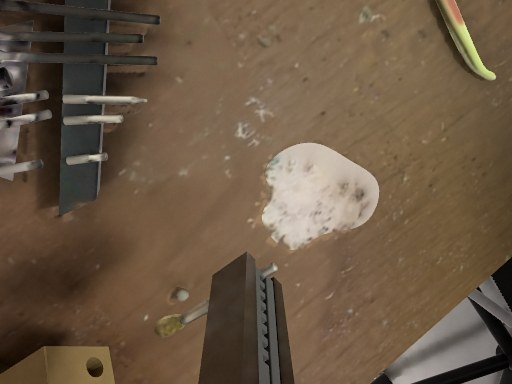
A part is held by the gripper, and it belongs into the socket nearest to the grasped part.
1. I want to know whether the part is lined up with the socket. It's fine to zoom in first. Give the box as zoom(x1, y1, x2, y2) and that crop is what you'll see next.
zoom(50, 184, 250, 384)
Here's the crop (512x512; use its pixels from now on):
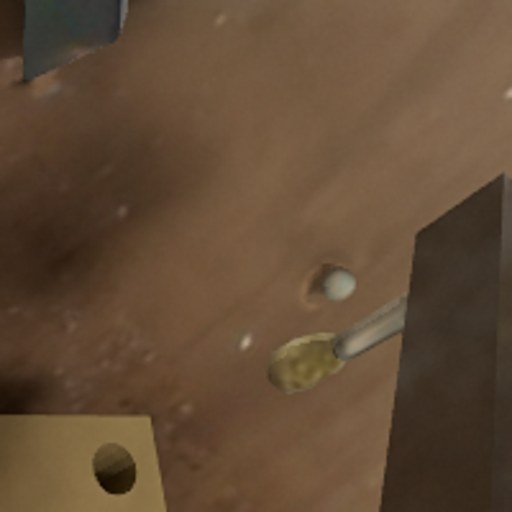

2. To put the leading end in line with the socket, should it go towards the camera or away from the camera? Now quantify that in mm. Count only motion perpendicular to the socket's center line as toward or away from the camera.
towards, 2 mm

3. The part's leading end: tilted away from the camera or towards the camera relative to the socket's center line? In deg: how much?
0 degrees
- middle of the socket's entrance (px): (114, 468)
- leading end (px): (275, 378)
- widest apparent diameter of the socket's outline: 53 px
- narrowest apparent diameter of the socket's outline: 42 px
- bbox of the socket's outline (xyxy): [92, 442, 136, 495]
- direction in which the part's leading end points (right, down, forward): [-0.76, 0.51, 0.41]
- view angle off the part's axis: 50 degrees
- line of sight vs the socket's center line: 43 degrees
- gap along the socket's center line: 28 mm
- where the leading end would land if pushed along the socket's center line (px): (124, 465)
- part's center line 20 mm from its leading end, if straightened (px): (397, 307)
